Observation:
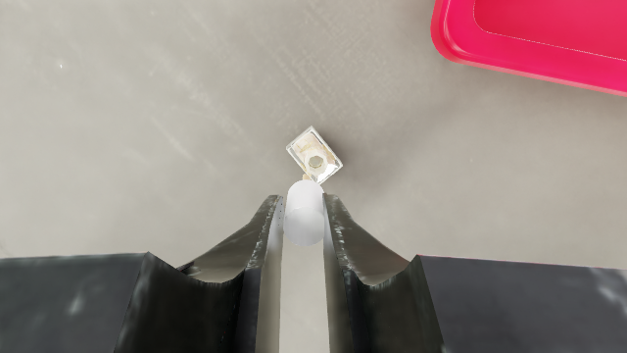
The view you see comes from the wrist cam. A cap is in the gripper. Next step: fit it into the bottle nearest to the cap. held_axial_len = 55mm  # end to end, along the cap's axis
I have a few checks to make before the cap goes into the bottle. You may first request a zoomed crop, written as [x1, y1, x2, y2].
[240, 130, 340, 230]
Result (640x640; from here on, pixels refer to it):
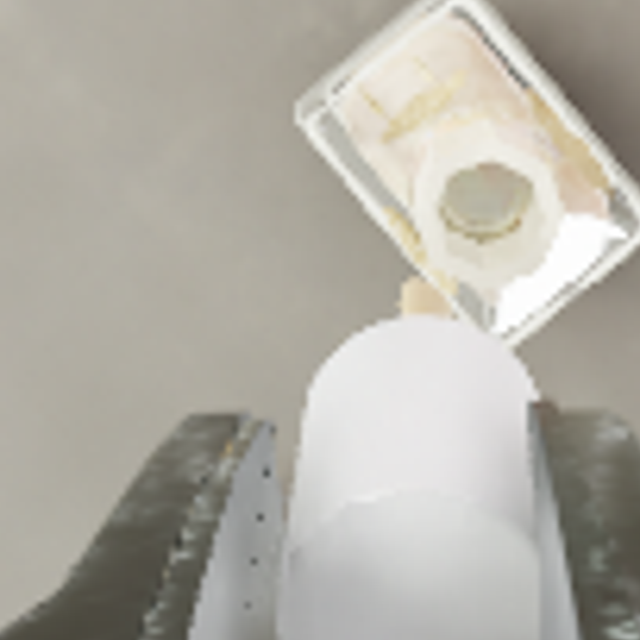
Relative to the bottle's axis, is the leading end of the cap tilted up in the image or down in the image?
up
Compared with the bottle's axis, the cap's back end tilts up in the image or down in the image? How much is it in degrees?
down, 9°
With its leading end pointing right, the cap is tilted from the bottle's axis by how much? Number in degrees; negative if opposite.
1
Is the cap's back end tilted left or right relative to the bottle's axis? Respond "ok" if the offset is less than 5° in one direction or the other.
ok
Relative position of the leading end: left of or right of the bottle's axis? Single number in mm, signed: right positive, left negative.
-5
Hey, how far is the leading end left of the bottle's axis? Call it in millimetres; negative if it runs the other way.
5
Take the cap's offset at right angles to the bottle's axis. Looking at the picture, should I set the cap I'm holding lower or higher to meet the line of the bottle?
higher
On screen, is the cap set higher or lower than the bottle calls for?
lower
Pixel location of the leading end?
[427, 294]
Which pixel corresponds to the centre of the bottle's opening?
[489, 215]
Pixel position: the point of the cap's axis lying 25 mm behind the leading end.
[423, 415]
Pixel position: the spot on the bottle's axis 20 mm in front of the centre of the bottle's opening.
[497, 253]
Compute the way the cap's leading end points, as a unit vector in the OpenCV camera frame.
[-0.01, -0.31, 0.95]
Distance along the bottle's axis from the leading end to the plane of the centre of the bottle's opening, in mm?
Hard to tell from nearly end-on: roughly 0 to 15 mm. A look from the side would help.
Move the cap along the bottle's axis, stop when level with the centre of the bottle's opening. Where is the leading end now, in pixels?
[427, 292]
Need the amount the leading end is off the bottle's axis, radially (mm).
7 mm
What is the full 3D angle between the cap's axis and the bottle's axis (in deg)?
9°
